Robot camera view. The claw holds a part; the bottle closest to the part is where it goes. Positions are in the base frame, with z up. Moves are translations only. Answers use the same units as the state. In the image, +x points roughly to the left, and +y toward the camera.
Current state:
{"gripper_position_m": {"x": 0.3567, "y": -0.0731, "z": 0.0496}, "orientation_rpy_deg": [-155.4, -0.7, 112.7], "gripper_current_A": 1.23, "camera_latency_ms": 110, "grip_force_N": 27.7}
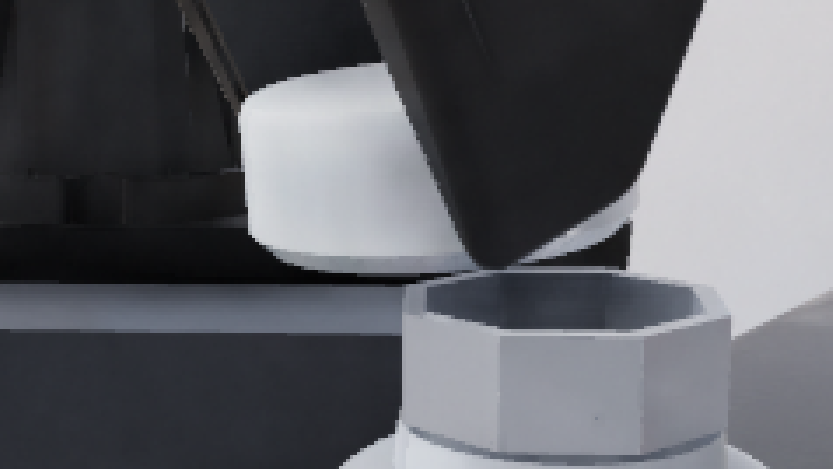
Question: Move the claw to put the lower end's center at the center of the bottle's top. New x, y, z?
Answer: {"x": 0.3501, "y": -0.0631, "z": 0.0470}
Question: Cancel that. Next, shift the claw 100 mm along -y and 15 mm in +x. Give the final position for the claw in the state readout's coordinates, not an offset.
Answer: {"x": 0.3717, "y": -0.1731, "z": 0.0496}
